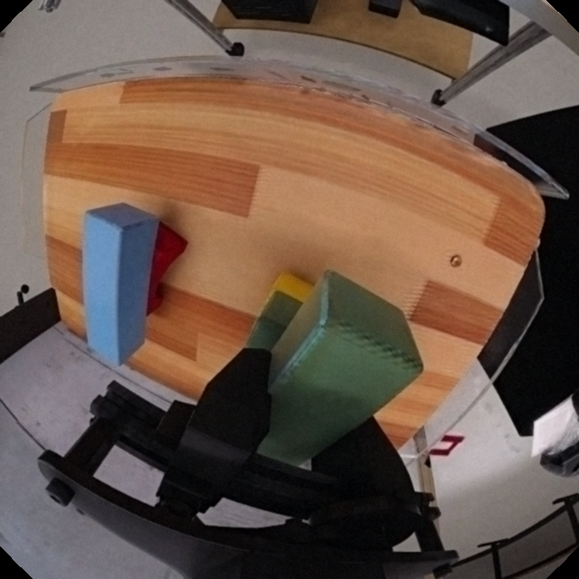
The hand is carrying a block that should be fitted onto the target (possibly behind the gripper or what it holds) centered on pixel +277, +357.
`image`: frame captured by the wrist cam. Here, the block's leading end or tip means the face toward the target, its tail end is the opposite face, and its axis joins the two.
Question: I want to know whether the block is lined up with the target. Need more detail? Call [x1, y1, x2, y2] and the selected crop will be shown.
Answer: [170, 210, 420, 460]
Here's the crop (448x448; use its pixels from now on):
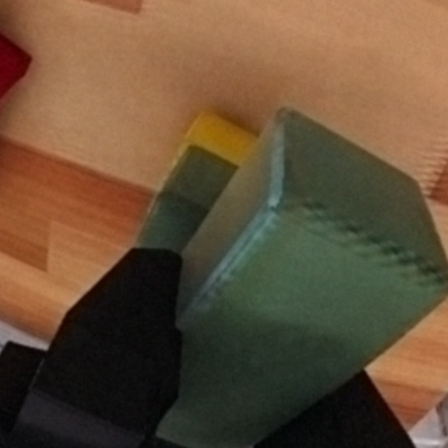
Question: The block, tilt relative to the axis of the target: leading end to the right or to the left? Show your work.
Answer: Leading end at (233, 294)
20 mm back along its center line: (223, 368)
If it were straight, that would be at (216, 362)
The difference has a component of 8.4 px to the right
At about 5.37 px/mm, that's 8.4 / 5.37 = 1.6 mm
Its tail end leans asin(1.6 / 20) = 5° that way, so its leading end points to the left
So: Left
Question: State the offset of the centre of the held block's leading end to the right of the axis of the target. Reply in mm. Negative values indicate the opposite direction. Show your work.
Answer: Leading end at (233, 294), target at (192, 264)
Gap along the axis ≈ 7.9 mm
Pushed straight on, it lands at (239, 272)
Its miss has a component of 47.1 px to the right
Scale that way ≈ 4.33 px/mm
Offset = 47.1 / 4.33 = 10.9 mm
So: +10.9
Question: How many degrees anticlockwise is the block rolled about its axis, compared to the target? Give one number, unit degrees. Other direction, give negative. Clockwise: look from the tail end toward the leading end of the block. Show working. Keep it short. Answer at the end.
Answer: Across its leading end, its midline runs from (171, 265) to (291, 319)
Matched to the target, that would run from (168, 271) to (295, 314)
So it's rolled about 8° clockwise
So: -8
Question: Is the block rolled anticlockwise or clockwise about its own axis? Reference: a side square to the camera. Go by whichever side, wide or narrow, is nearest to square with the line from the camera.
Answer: Clockwise
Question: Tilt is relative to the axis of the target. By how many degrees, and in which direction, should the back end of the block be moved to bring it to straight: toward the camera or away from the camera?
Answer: 3°, toward the camera
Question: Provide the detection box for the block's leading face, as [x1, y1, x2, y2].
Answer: [106, 98, 420, 401]
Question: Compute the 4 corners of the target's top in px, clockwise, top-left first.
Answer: (151, 189), (276, 243), (227, 327), (118, 281)
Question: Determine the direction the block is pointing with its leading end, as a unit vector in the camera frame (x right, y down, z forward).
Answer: [0.13, -0.45, 0.88]
